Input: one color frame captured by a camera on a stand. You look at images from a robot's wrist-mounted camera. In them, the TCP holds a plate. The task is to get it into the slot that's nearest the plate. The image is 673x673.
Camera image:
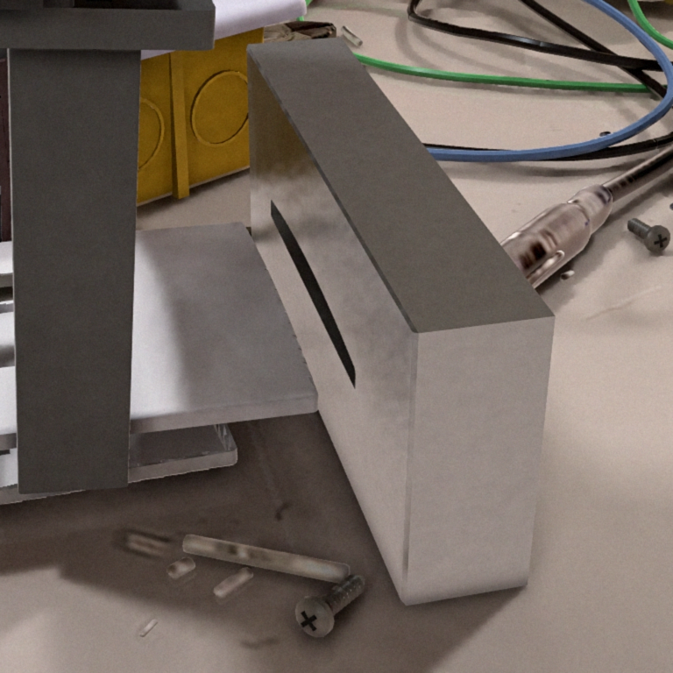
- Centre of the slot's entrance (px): (308, 278)
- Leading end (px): (277, 300)
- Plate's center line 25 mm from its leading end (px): (165, 312)
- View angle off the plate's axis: 79 degrees
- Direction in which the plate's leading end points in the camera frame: [0.97, -0.10, 0.22]
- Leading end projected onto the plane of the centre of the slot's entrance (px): (310, 297)
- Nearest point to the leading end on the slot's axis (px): (275, 282)

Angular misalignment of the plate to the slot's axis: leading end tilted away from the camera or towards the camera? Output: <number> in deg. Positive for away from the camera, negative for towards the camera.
0

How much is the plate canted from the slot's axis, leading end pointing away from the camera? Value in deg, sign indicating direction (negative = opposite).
0

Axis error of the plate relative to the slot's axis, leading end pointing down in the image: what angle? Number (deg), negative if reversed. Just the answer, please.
1
